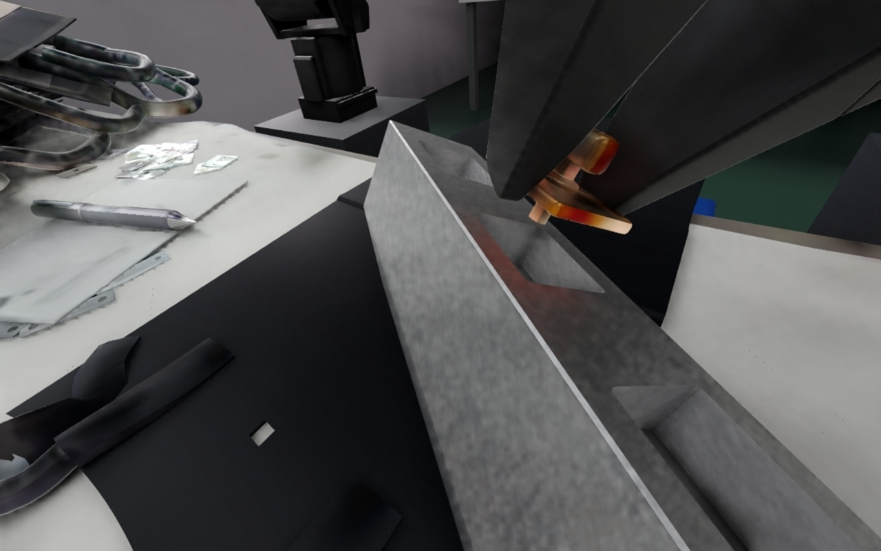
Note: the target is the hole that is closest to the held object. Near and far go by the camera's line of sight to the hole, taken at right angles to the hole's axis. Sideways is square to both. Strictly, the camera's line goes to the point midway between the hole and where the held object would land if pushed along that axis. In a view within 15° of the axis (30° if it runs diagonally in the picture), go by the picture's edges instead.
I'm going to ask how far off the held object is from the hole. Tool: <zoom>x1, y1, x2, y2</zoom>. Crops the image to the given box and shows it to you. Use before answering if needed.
<zoom>400, 100, 720, 420</zoom>
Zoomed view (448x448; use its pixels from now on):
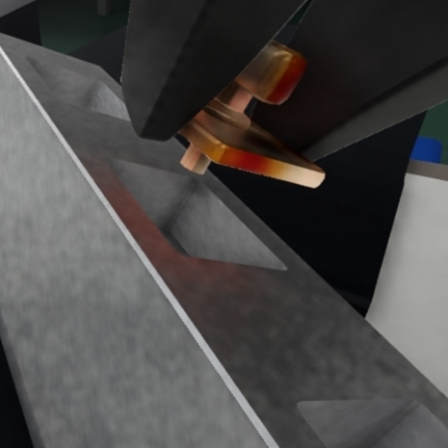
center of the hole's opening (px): [190, 209]
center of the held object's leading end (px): [192, 167]
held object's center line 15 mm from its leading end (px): [250, 67]
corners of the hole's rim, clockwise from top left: [100, 155], [199, 178], [291, 271], [177, 254]
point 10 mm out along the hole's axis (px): [225, 152]
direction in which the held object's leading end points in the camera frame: [-0.38, 0.79, 0.48]
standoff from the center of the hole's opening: 6 mm
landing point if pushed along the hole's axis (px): [171, 203]
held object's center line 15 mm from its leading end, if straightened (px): [249, 67]
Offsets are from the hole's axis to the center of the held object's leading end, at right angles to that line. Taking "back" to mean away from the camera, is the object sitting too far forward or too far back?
too far forward
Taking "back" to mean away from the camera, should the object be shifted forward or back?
back
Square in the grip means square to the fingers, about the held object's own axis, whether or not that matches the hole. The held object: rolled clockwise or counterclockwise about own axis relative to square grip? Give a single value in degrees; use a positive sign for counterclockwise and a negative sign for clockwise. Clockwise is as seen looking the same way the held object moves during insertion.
+4
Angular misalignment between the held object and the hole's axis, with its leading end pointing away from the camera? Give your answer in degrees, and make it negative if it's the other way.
-1
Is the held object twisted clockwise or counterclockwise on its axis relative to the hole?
counterclockwise
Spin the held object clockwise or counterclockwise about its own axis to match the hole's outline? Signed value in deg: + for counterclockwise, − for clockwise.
-3
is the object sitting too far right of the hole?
no
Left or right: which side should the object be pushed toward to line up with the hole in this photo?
right
